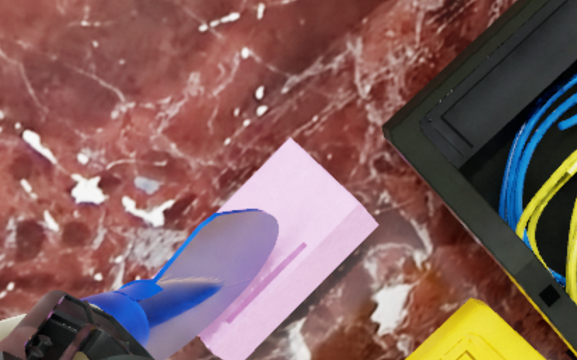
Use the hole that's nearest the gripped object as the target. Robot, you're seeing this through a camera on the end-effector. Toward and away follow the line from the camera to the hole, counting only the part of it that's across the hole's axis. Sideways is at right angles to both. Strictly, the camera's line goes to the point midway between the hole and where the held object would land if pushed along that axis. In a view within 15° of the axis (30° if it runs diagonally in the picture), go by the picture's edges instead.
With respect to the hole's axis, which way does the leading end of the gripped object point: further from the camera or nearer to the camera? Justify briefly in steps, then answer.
Leading end at [252, 277]
50 mm back along its center line: [194, 295]
If it were straight, that would be at [175, 216]
The difference has a component of 53.7 px nearer to the camera
At about 3.01 px/mm, that's 53.7 / 3.01 = 17.8 mm
Its back end leans asin(17.8 / 50) = 21° that way, so its leading end points further from the camera
Answer: further
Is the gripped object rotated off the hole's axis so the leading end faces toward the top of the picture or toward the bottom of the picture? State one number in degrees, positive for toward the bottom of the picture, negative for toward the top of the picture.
-15
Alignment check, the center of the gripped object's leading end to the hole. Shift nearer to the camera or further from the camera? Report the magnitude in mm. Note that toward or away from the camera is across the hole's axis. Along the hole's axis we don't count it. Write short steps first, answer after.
Leading end at [252, 277], hole at [265, 282]
Gap along the axis ≈ 9.9 mm
Pushed straight in, it lands at [265, 288]
Its miss has a component of 3.5 px nearer to the camera
Scale that way ≈ 2.64 px/mm
Offset = 3.5 / 2.64 = 1.3 mm
Answer: 1.3 mm further
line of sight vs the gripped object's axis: 19°
